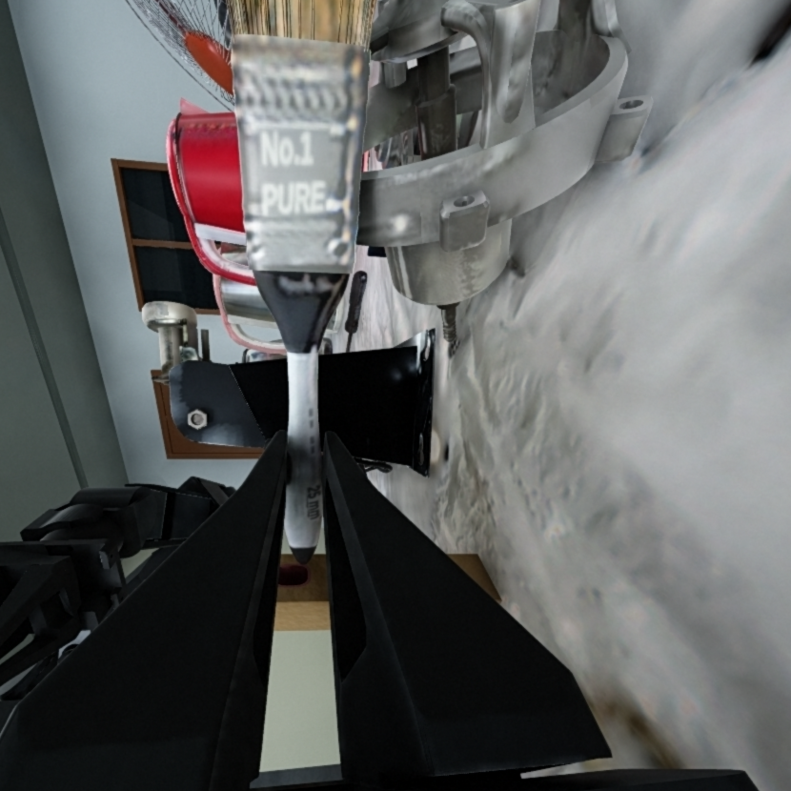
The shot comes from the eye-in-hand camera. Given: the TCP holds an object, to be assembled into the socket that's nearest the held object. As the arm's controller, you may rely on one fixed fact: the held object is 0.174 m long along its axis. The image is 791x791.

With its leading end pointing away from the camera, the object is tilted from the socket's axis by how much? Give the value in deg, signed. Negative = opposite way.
-0.3

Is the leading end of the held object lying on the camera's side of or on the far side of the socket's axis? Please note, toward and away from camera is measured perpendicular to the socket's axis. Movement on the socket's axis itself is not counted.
Far side

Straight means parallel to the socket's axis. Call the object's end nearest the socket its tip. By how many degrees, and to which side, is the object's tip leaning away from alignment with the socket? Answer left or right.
2.2 degrees, right

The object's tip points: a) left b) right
b
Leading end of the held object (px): [303, 561]
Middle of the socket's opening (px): [291, 575]
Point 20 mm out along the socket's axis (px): [291, 543]
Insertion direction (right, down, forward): [-0.06, 0.86, 0.51]
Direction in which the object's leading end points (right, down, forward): [-0.02, 0.86, 0.51]
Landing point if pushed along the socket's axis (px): [303, 566]
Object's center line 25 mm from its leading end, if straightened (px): [304, 520]
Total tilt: 2.2 degrees
